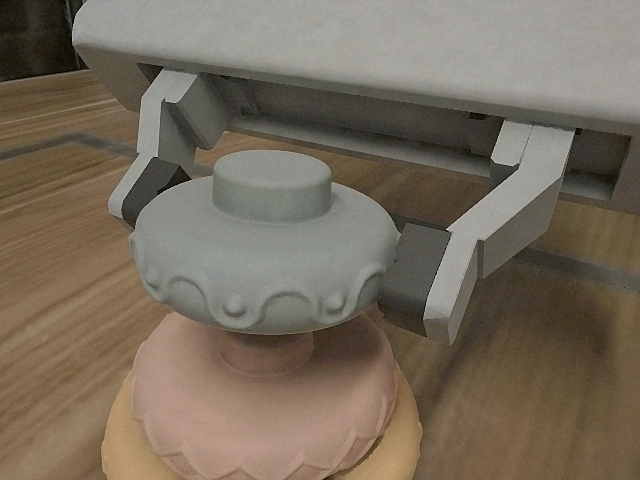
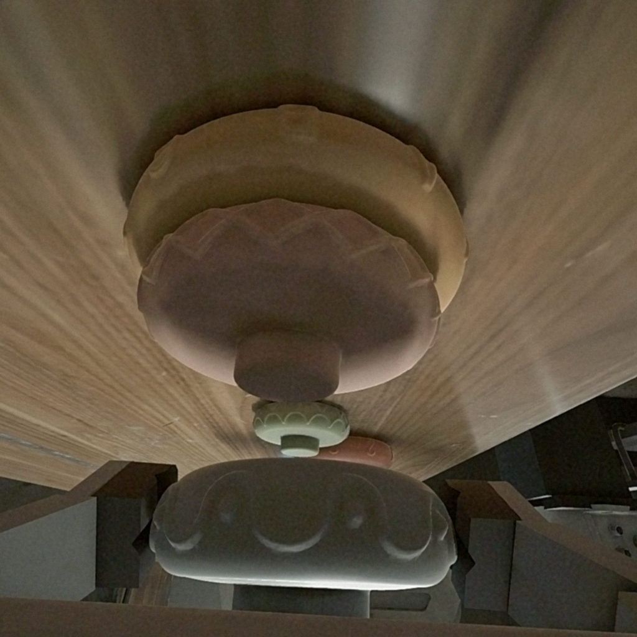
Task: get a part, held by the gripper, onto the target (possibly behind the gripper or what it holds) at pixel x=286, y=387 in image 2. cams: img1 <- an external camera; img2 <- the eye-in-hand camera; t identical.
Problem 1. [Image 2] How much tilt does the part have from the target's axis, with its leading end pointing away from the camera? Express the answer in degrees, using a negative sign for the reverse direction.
5
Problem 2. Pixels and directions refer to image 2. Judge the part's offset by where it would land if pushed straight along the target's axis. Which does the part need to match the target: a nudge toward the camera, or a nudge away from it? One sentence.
It needs a nudge toward the camera.
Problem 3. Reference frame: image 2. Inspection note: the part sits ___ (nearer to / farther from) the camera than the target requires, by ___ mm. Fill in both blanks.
Farther from, 6.9 mm
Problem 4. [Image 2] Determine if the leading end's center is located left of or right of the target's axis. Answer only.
right
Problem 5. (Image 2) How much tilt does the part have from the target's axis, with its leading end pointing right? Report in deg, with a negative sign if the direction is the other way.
0
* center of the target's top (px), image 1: (265, 318)
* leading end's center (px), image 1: (269, 271)
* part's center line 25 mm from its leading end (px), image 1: (273, 171)
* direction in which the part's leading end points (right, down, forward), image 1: [-0.08, 0.91, 0.41]
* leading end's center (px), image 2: (306, 487)
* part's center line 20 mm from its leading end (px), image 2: (301, 598)
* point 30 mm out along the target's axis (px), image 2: (272, 530)
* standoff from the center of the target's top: 21.2 mm
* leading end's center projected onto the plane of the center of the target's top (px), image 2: (311, 398)
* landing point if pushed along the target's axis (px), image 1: (270, 340)
